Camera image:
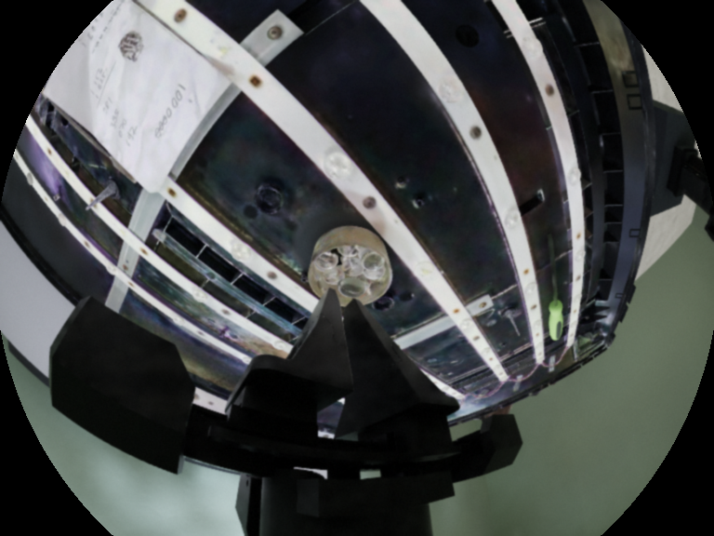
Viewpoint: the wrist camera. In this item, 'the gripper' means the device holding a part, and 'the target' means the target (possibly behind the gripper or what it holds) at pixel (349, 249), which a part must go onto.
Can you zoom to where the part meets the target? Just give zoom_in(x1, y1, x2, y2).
zoom_in(310, 210, 410, 310)
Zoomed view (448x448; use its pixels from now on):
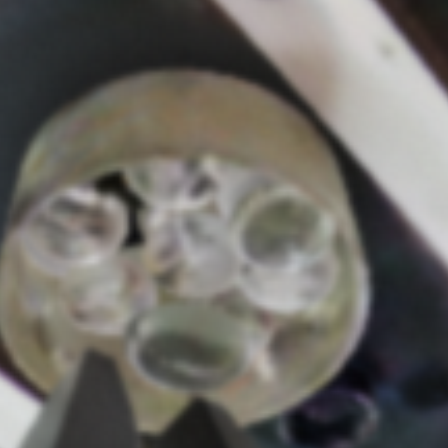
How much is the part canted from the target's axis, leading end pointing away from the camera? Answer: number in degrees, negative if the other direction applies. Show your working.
If it were straight, the part would be seen about 45° from end-on
It's seen about 57° from end-on
Its tail end leans 57 - 45 = 12° farther from the camera, so its leading end points closer to the camera
Answer: -12
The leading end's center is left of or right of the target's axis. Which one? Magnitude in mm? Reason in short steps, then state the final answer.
Leading end at [188, 340], target at [178, 177]
Gap along the axis ≈ 32.0 mm
Pushed straight on, it lands at [184, 178]
Its miss has a component of 6.5 px right
Scale that way ≈ 7.1 px/mm
Offset = 6.5 / 7.1 = 0.9 mm
Answer: Right, 0.9 mm
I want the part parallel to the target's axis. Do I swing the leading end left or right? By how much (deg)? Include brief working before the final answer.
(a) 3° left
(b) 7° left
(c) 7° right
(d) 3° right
Leading end at [188, 340]
10 mm back along its center line: [179, 414]
If it were straight, that would be at [190, 403]
The difference has a component of 11.7 px left
At about 8.82 px/mm, that's 11.7 / 8.82 = 1.3 mm
Its tail end leans asin(1.3 / 10) = 7° that way, so its leading end points right
Answer: b
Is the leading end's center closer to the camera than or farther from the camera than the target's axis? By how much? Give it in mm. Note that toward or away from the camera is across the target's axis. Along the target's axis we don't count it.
0.0 mm
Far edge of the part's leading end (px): [191, 375]
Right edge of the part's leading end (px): [255, 346]
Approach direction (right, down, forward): [-0.03, -0.65, 0.76]
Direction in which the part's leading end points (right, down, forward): [0.10, -0.79, 0.60]
